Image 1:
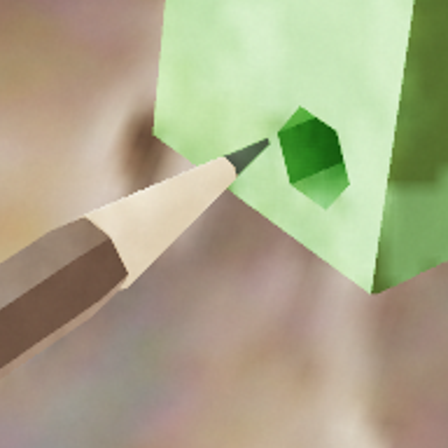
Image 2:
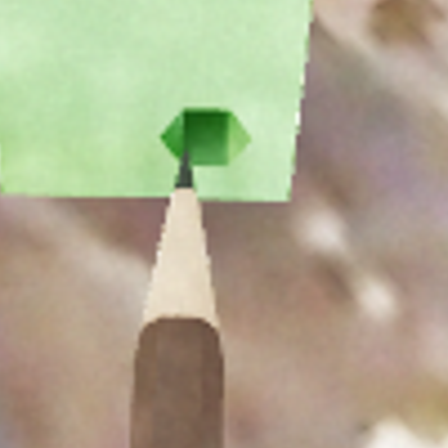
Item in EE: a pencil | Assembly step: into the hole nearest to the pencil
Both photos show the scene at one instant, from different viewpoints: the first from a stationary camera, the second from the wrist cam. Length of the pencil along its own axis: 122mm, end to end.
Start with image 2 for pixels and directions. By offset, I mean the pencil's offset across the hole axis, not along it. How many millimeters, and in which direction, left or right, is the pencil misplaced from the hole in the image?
2 mm, left

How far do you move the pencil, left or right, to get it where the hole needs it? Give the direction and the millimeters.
2 mm right

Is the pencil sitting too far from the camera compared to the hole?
No

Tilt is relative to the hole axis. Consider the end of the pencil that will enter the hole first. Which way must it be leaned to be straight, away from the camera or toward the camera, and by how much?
Away from the camera, 14.9°

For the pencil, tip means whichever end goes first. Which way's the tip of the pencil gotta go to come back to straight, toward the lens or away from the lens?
Away
